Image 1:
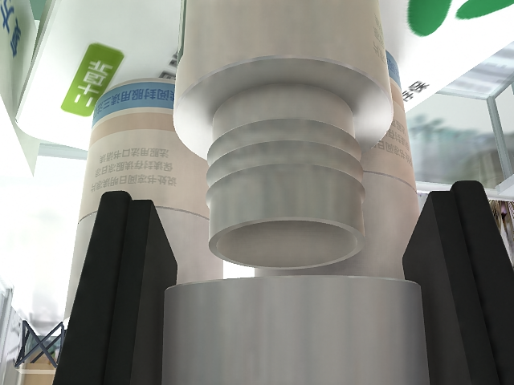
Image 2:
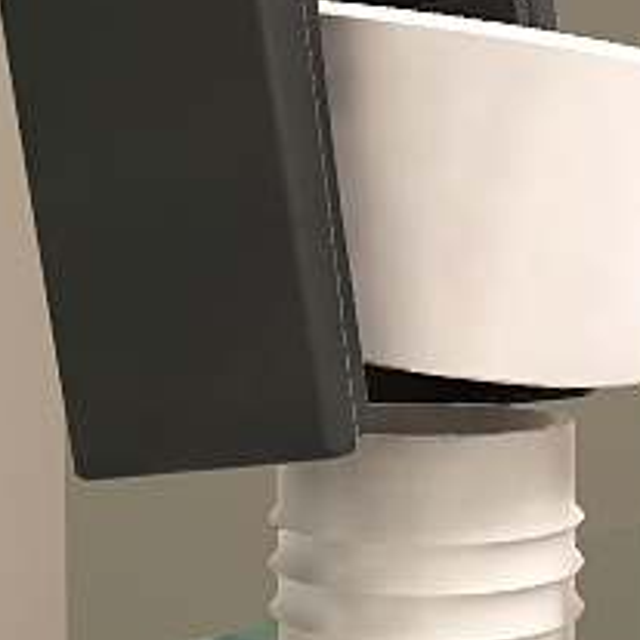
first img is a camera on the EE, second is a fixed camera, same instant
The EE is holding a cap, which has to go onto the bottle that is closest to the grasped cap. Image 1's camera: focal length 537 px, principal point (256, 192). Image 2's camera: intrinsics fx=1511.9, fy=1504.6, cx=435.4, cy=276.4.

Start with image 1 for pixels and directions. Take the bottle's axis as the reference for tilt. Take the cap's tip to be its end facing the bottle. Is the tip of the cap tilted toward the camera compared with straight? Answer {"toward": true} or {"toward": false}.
{"toward": true}

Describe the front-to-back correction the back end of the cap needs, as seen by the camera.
Leaning toward the camera

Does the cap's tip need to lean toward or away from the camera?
It needs to lean away from the camera.
